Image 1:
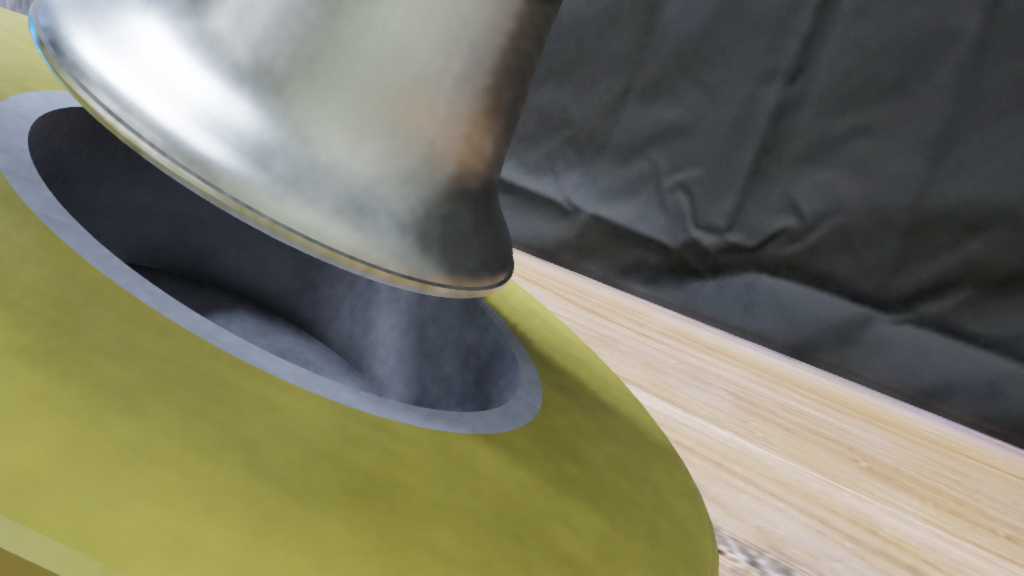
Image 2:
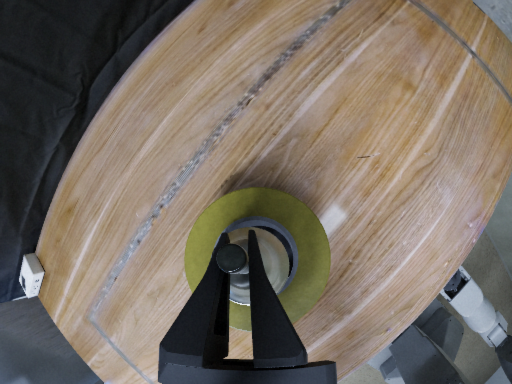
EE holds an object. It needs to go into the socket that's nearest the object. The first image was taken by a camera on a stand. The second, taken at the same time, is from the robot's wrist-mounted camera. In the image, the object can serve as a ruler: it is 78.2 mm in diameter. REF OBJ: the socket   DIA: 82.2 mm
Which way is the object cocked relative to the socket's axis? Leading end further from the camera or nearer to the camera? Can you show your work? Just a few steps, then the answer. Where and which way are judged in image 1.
If it were straight, the object would be seen about 79° from end-on
It's seen about 73° from end-on
Its back end leans 79 - 73 = 6° nearer to the camera, so its leading end points further from the camera
So: further

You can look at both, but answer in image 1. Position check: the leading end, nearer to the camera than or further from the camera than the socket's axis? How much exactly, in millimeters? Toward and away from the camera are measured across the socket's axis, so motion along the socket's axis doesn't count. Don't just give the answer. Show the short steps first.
Leading end at [304, 146], socket at [310, 248]
Gap along the axis ≈ 13.6 mm
Pushed straight in, it lands at [264, 217]
Its miss has a component of 4.7 px further from the camera
Scale that way ≈ 1.83 px/mm
Offset = 4.7 / 1.83 = 2.6 mm
So: 2.6 mm further

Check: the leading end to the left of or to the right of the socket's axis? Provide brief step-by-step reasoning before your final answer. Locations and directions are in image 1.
Leading end at [304, 146], socket at [310, 248]
Gap along the axis ≈ 13.6 mm
Pushed straight in, it lands at [264, 217]
Its miss has a component of 55.9 px to the left
Scale that way ≈ 6.39 px/mm
Offset = 55.9 / 6.39 = 8.7 mm
So: left

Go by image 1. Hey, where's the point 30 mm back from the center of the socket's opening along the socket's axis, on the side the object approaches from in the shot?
[405, 88]

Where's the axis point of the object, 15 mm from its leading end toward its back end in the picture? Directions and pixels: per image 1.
[351, 64]

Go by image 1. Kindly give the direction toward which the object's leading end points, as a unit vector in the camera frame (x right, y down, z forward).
[-0.56, 0.78, 0.29]

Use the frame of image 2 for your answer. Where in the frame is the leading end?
[249, 266]

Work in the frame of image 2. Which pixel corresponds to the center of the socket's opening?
[254, 258]

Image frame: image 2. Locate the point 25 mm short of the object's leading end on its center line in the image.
[247, 265]

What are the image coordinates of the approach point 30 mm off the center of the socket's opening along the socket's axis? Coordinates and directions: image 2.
[249, 256]

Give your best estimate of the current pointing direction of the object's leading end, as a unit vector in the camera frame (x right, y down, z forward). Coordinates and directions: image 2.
[0.04, 0.34, 0.94]

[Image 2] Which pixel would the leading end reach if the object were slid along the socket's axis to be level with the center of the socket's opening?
[251, 266]

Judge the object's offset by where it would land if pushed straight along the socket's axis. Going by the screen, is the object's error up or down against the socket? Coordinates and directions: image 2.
The error is down on the screen.

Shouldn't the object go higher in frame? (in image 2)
Yes
